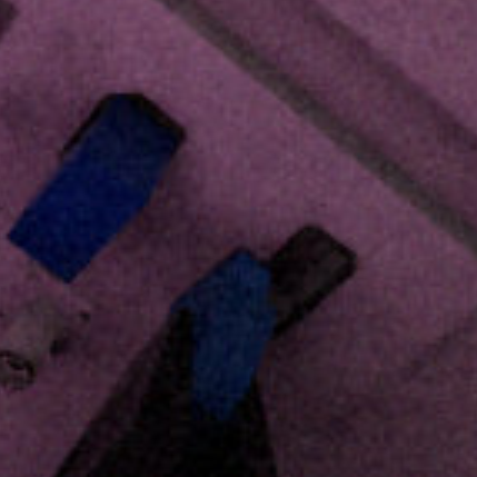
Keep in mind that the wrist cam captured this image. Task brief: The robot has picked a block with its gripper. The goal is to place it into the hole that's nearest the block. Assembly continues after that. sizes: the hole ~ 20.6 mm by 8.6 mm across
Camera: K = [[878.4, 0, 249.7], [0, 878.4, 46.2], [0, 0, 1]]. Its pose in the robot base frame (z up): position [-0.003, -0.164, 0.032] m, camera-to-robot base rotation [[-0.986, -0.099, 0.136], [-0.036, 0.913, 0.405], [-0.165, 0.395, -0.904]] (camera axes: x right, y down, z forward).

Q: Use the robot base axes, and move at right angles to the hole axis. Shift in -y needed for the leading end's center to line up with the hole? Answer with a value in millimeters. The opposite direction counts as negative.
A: -2
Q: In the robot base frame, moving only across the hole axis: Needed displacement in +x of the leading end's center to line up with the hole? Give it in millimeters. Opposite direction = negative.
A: -11
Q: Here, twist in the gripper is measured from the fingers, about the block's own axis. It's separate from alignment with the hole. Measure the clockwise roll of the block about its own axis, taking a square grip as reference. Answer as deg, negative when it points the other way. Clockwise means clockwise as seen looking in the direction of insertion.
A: 1
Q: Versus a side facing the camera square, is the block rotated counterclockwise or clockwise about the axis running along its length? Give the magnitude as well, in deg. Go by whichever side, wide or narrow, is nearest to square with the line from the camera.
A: 28 degrees clockwise
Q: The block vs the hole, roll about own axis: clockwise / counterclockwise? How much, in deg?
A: 2 degrees clockwise
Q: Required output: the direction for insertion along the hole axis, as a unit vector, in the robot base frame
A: [0.00, 0.00, -1.00]
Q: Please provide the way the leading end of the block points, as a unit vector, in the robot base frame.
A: [0.00, -0.11, -0.99]
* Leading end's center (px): (221,284)
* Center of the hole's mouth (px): (292,283)
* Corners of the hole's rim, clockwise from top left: (234,302), (312,231), (352,262), (273,331)
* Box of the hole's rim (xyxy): [234, 231, 352, 331]
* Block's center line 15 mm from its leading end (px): (201,358)
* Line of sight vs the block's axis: 47 degrees
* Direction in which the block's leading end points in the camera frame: [0.17, -0.50, 0.85]
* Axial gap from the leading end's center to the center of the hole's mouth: 5 mm
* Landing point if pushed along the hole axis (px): (227,264)
